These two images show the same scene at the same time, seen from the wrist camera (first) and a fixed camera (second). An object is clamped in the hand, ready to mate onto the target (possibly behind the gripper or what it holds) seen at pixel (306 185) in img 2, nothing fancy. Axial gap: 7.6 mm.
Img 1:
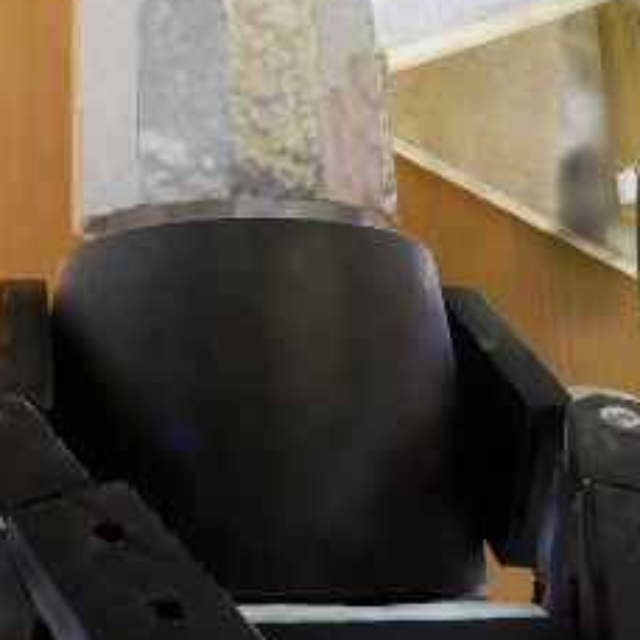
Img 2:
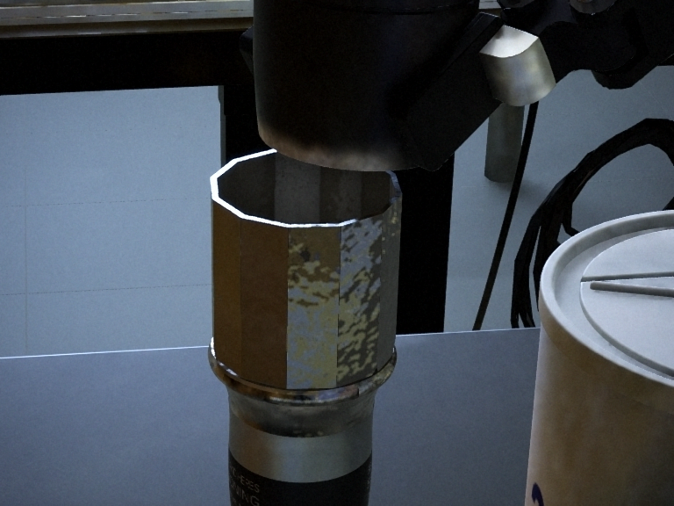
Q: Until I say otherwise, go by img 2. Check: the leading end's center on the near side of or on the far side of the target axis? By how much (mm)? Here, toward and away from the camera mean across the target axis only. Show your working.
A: Img 2: leading end at (354, 139), target at (306, 185)
Img 1: leading end at (242, 260), target at (233, 229)
Let g be the gap along the axis, d the offset away from img 2's camera, and s the offset to the right in img 2
s ≈ 12.3 mm
In img 2 it looks 12.5 mm out along the axis: 0.91 g + 0.42 d - 0.01 s = 12.5
In img 1 it looks 1.1 mm across the axis (right is positive): -0.62 d + 0.78 s = 1.1
Solving: g = 7.5 mm, d = 13.7 mm
Answer: 13.7 mm to the far side

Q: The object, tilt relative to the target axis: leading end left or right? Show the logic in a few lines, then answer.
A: Leading end at (354, 139)
30 mm back along its center line: (363, 29)
If it were straight, that would be at (358, 31)
The difference has a component of 4.7 px right
At about 3.88 px/mm, that's 4.7 / 3.88 = 1.2 mm
Its back end leans asin(1.2 / 30) = 2° that way, so its leading end points left
Answer: left

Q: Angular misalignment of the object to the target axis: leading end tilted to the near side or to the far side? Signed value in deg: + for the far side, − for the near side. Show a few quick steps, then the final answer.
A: If it were straight, the object would be seen about 67° from end-on
It's seen about 71° from end-on
Its back end leans 71 - 67 = 4° to the far side, so its leading end points to the near side
Answer: -4

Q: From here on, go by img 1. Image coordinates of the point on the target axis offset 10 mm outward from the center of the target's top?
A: (236, 293)

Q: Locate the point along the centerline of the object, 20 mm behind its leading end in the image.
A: (247, 407)

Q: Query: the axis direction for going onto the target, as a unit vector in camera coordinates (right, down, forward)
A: [-0.02, -0.97, 0.23]

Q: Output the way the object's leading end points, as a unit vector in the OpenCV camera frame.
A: [-0.01, -0.96, 0.29]

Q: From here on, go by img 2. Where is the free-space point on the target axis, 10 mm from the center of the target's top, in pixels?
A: (307, 149)

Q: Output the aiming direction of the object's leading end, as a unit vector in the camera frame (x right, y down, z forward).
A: [-0.07, 0.91, 0.40]

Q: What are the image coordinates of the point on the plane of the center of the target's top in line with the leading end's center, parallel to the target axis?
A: (353, 165)

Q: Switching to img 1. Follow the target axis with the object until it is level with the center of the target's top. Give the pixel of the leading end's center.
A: (240, 207)

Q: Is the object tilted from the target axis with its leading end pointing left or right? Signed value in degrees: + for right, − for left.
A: 0

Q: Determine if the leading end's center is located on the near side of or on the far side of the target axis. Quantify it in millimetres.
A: 18.3 mm to the near side

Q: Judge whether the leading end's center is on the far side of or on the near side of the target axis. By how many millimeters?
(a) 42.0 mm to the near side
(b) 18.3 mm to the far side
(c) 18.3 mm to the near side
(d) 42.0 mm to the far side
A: c
